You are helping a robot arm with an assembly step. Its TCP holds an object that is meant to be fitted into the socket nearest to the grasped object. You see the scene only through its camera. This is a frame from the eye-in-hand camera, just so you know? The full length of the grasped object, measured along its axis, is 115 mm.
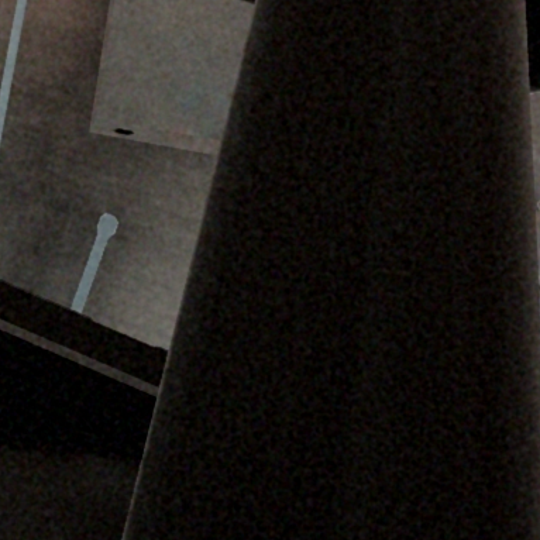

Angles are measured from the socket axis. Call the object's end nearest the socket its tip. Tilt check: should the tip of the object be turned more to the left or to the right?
left
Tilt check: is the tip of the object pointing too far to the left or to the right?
right
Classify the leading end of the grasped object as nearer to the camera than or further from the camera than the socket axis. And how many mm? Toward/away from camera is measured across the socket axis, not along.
5.9 mm further
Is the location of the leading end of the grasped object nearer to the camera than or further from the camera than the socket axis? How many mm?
5.9 mm further
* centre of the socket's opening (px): x=123, y=131
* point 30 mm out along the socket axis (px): x=106, y=255
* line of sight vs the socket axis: 75°
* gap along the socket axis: 19.9 mm
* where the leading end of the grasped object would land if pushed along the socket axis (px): x=122, y=137
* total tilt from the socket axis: 12°
